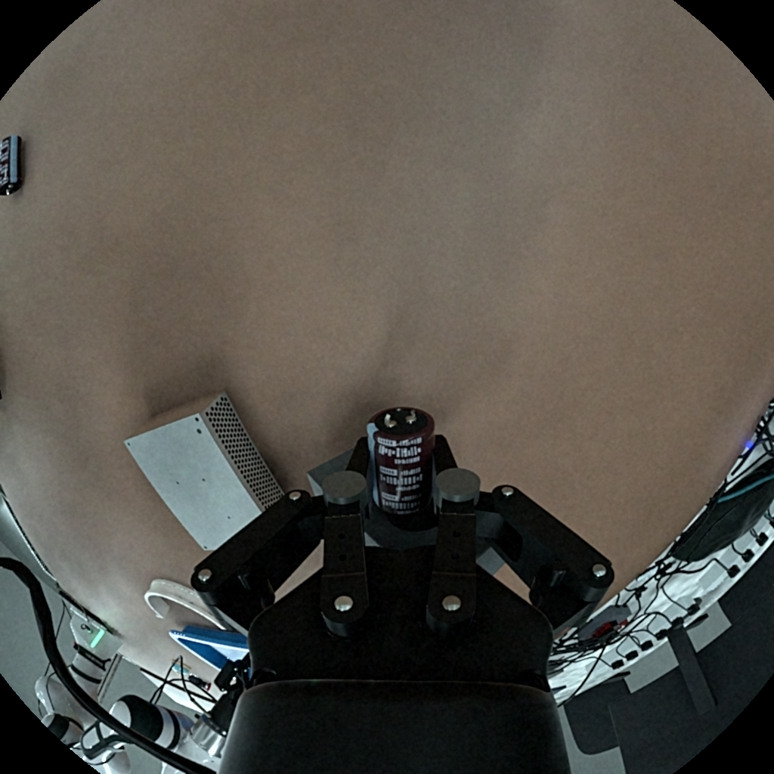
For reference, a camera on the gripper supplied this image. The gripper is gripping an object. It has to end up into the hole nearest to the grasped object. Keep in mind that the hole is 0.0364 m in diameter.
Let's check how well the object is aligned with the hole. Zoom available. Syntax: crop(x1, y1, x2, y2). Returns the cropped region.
crop(330, 410, 500, 580)
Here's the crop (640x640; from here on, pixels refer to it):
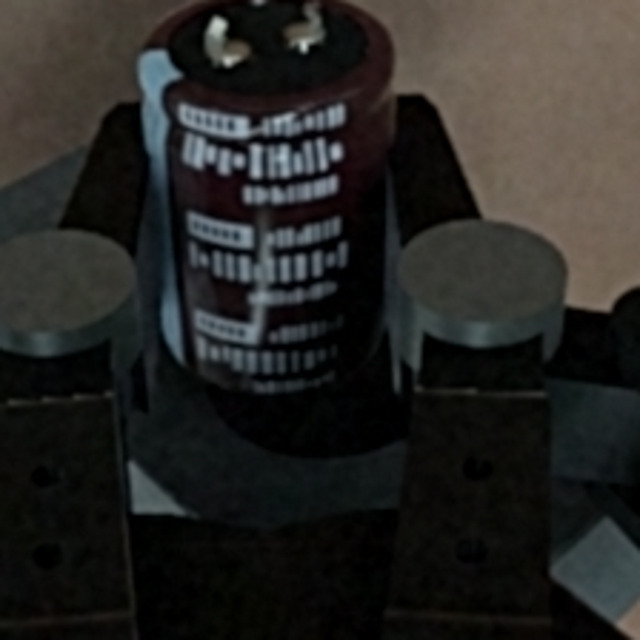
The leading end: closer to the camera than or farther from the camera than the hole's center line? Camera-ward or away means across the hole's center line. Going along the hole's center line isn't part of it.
farther
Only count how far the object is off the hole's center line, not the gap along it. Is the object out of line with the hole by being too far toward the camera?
No
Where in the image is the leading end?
(275, 322)
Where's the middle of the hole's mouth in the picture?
(333, 362)
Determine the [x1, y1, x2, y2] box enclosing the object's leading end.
[164, 253, 386, 400]
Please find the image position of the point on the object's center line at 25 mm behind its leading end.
(271, 182)
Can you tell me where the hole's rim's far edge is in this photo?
(318, 281)
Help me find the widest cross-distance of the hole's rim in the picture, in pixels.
258
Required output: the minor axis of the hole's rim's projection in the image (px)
176
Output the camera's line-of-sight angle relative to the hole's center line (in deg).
45
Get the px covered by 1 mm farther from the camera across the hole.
4.9
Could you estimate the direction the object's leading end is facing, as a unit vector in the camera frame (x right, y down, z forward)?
[0.05, 0.92, 0.40]
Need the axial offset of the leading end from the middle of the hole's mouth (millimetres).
4.8
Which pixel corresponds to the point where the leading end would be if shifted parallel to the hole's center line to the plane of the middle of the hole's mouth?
(280, 345)
